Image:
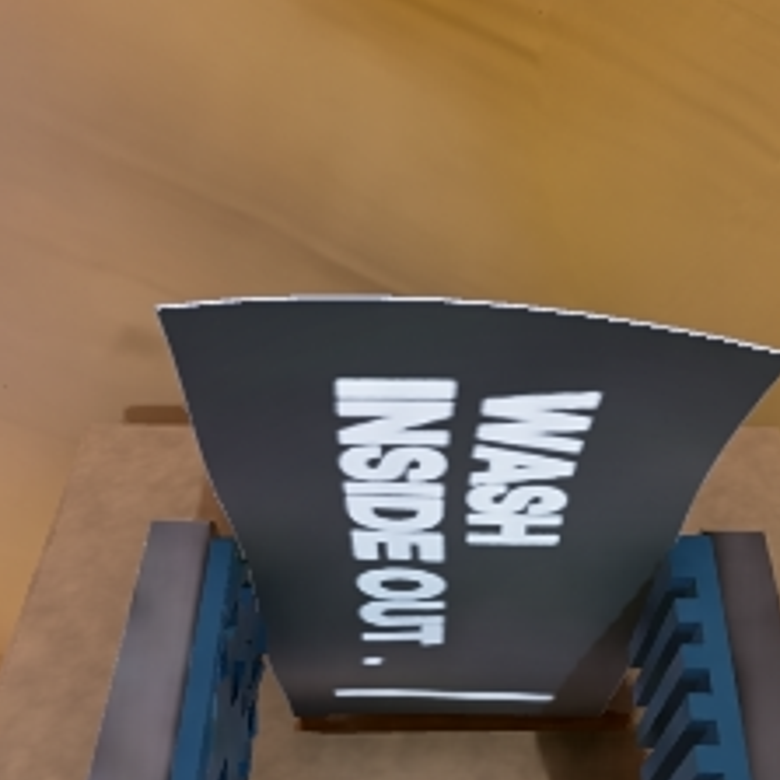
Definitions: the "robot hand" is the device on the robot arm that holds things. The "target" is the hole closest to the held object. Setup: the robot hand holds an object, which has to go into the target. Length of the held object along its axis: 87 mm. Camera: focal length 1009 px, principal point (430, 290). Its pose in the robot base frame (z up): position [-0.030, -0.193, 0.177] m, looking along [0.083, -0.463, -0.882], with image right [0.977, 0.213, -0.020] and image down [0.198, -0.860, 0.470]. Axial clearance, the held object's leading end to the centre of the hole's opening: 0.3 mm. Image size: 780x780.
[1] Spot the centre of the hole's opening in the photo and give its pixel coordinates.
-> (464, 715)

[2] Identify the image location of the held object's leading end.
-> (447, 714)

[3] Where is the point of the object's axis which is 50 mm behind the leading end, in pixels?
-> (455, 556)

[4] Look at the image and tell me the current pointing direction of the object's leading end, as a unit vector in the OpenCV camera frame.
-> [0.00, 0.62, 0.79]

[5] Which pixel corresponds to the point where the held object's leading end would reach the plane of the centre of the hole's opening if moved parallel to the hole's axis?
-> (447, 715)

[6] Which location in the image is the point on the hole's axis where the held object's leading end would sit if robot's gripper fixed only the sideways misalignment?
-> (464, 714)

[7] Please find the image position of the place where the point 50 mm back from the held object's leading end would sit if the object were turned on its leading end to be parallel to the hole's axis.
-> (453, 458)

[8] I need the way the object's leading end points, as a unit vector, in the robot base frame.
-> [0.19, -0.90, -0.40]

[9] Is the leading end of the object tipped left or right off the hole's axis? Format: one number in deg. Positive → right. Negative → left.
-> -1

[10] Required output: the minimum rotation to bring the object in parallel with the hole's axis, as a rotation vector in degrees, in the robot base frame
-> [-12, -3, 0]

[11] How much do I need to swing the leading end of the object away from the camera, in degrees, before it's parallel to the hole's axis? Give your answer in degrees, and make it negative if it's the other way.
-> -12

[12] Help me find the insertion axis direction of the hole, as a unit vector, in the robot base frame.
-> [0.20, -0.96, -0.20]
